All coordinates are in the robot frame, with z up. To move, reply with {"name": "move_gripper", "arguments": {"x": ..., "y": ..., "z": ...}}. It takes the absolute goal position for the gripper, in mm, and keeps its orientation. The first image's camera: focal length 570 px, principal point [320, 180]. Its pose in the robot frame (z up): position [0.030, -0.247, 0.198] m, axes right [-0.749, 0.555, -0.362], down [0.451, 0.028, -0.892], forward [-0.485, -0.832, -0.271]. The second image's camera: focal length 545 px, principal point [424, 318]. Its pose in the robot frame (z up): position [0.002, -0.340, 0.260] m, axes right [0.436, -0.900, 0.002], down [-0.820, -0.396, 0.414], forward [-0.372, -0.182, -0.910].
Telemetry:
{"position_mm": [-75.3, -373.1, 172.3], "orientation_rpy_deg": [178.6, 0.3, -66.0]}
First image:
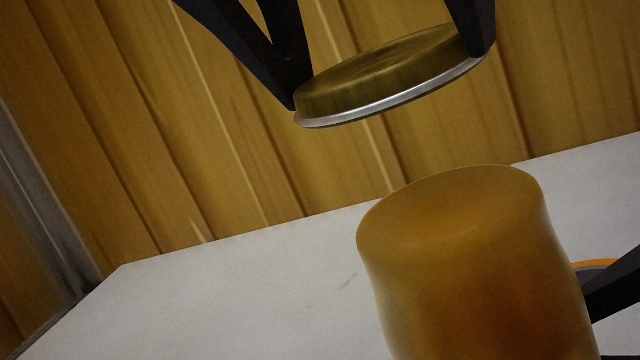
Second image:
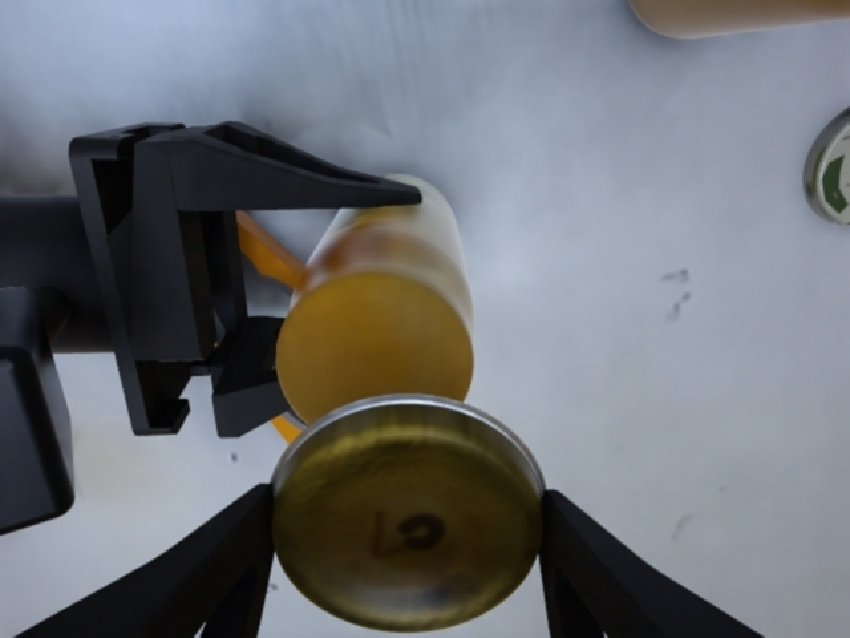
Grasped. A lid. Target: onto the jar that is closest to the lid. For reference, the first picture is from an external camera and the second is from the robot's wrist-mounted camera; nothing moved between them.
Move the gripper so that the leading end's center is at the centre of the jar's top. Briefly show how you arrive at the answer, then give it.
Now at [-75.3, -373.1, 172.3]
Move by [9.5, 15.0, -30.8]
x: -75.3 + 9.5 = -65.8
y: -373.1 + 15.0 = -358.1
z: 172.3 - 30.8 = 141.5
Answer: {"name": "move_gripper", "arguments": {"x": -65.8, "y": -358.1, "z": 141.5}}

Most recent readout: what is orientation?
[178.6, 0.3, -66.0]

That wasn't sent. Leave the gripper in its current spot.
{"name": "move_gripper", "arguments": {"x": -75.3, "y": -373.1, "z": 172.3}}
